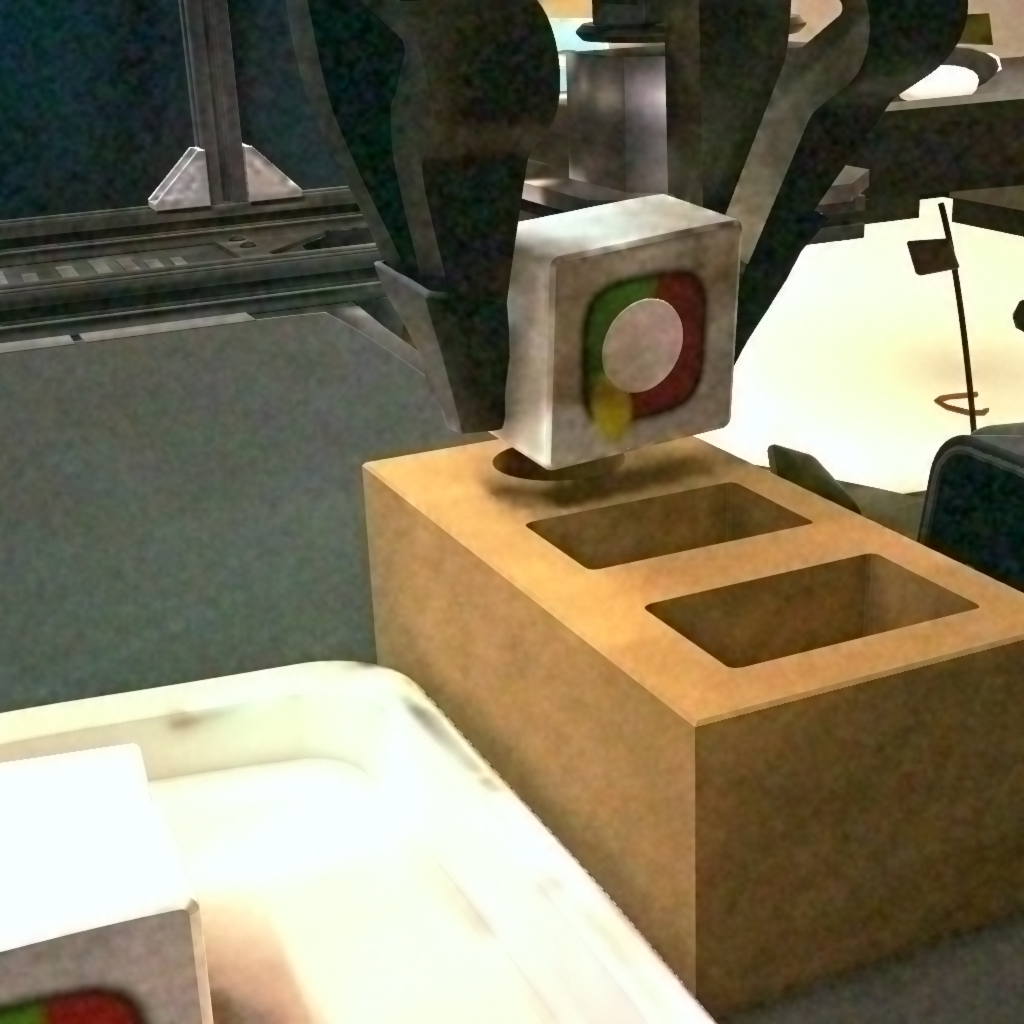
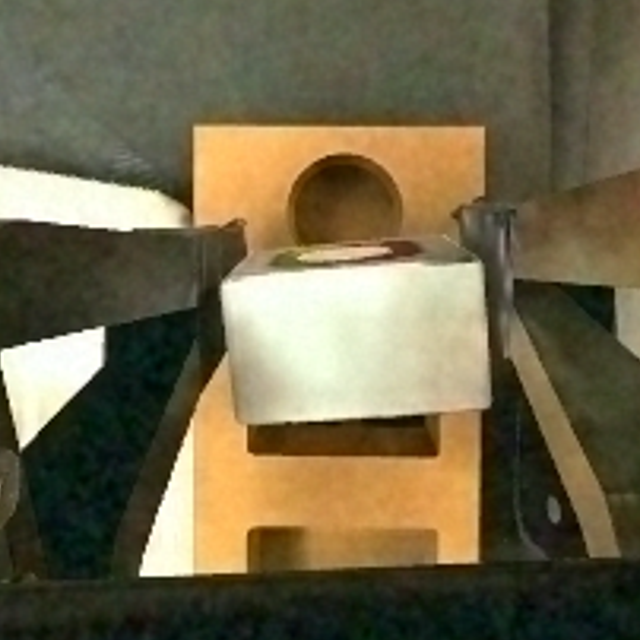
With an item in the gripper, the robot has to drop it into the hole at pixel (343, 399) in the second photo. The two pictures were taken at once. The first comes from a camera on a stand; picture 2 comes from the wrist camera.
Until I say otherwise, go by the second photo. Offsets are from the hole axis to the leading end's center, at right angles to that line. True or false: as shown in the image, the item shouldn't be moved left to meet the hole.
False
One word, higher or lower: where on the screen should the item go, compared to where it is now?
lower
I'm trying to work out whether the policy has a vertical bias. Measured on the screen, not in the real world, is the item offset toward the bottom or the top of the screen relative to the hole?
Top
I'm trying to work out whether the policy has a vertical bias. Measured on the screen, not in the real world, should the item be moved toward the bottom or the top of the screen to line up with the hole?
Bottom
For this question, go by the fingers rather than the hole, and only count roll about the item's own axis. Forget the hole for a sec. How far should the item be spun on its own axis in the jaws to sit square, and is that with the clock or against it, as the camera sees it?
2 degrees with the clock
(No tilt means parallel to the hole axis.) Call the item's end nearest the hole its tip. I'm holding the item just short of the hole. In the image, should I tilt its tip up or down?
Down
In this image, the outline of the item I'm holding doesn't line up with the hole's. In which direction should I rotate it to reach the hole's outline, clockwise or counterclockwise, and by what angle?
Clockwise, 5°.
